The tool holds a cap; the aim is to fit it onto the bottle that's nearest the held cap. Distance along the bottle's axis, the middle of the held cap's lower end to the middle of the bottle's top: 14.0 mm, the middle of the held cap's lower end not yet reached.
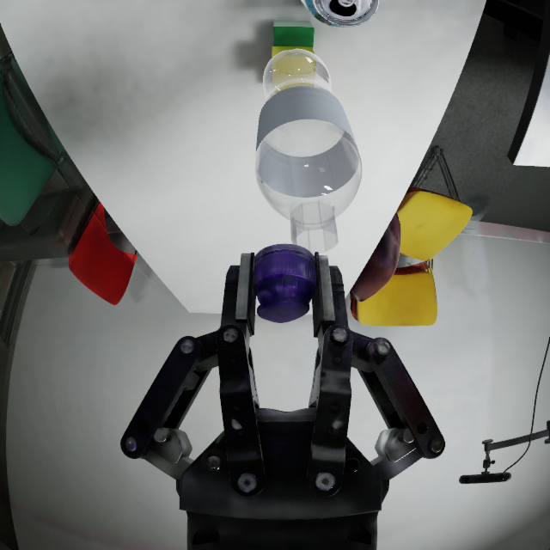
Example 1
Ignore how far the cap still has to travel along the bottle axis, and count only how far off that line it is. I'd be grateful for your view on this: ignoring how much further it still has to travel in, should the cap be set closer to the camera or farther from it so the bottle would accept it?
farther
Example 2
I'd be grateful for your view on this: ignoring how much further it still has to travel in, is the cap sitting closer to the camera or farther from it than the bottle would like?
closer
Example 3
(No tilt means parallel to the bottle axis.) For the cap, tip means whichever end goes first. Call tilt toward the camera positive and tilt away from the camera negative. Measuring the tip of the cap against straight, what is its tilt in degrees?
-6°
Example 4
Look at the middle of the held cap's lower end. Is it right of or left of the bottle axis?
left
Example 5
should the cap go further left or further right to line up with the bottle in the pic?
further right
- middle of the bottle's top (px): (315, 241)
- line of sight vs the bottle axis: 57 degrees
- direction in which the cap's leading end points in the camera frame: [0.01, -0.85, 0.53]
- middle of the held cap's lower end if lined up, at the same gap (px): (317, 264)
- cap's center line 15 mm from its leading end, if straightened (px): (284, 289)
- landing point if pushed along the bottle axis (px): (284, 240)
